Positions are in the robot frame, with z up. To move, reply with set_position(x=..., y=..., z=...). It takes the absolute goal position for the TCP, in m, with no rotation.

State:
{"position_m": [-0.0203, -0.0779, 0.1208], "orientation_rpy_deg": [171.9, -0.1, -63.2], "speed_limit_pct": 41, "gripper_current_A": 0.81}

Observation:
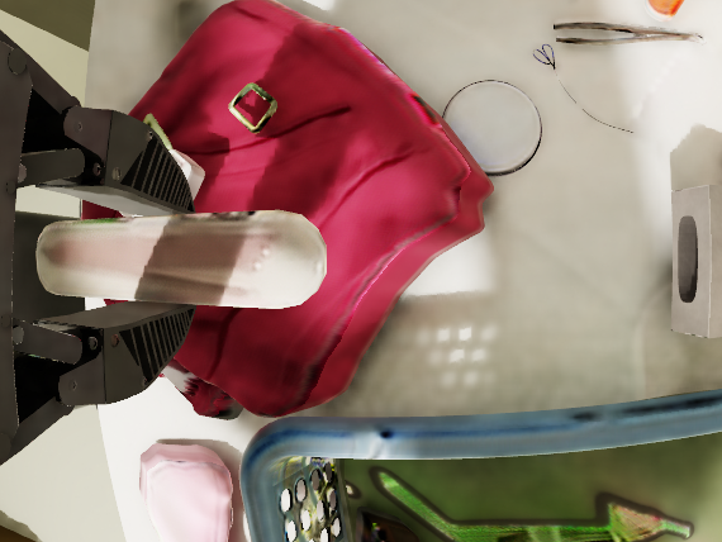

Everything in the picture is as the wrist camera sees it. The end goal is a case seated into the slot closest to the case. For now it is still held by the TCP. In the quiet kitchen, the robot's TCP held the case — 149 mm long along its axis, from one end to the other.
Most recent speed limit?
41%
